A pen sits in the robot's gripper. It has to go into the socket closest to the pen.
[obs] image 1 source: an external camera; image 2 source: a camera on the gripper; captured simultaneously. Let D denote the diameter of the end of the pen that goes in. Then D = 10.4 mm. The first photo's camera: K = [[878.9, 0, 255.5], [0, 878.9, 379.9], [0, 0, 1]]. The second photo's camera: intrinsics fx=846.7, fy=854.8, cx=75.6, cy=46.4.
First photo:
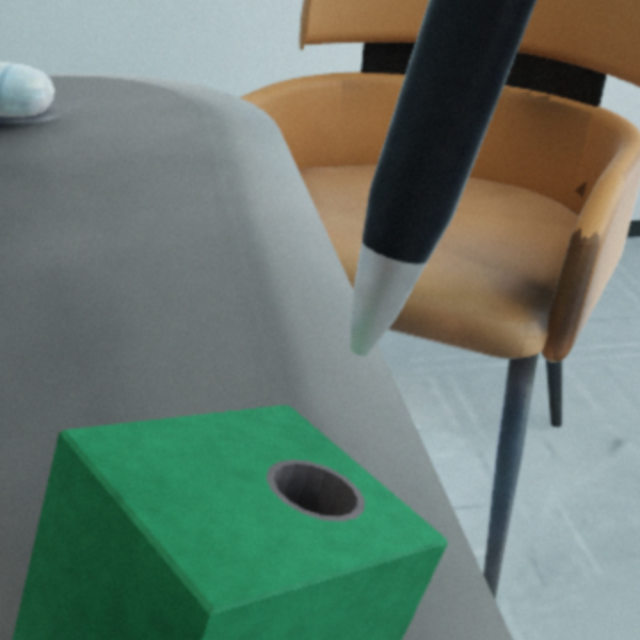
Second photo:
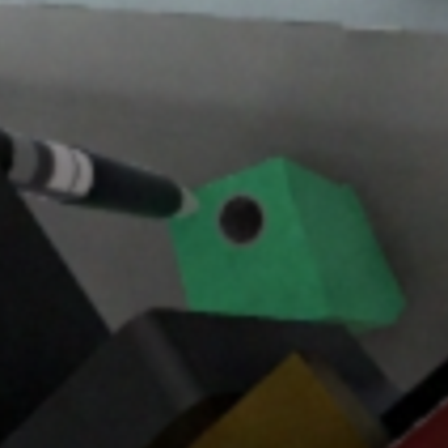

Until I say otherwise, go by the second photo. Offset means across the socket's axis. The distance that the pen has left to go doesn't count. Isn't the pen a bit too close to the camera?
No
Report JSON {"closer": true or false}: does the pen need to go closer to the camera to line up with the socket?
{"closer": true}
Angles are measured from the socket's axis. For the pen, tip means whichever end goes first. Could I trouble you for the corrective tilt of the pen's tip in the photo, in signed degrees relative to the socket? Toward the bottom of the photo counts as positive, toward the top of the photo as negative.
+2°
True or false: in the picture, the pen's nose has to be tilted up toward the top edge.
False
